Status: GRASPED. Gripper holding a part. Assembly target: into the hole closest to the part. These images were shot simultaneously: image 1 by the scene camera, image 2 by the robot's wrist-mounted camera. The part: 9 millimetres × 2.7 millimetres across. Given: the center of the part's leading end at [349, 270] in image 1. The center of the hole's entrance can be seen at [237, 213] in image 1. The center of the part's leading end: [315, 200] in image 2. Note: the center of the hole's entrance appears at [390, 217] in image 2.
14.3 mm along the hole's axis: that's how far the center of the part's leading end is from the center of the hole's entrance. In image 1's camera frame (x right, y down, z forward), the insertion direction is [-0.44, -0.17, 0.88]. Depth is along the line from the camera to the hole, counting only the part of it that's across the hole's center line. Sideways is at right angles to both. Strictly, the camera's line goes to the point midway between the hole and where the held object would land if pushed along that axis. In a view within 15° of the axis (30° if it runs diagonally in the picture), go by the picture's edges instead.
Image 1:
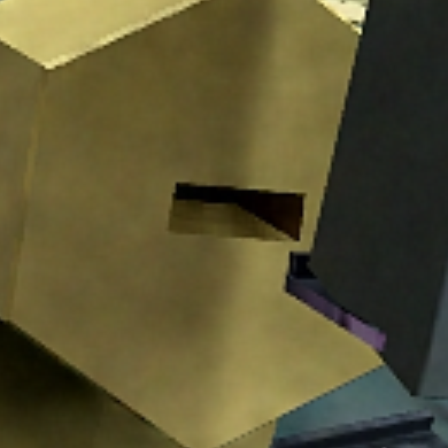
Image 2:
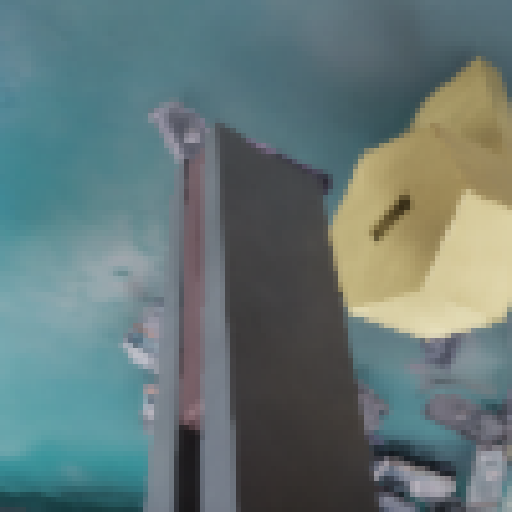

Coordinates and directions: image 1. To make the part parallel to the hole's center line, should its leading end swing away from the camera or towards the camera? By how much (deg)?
Towards, 1°
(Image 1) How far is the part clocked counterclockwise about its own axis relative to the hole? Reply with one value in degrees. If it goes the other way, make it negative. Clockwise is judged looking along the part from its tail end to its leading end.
+4
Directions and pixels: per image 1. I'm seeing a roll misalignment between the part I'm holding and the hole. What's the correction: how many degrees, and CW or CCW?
4° CW
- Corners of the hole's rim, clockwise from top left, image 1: [174, 182], [306, 194], [298, 242], [166, 232]
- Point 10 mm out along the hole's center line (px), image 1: [289, 245]
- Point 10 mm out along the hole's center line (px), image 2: [346, 199]
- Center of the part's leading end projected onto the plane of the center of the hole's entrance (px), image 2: [379, 226]
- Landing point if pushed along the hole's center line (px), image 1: [272, 223]
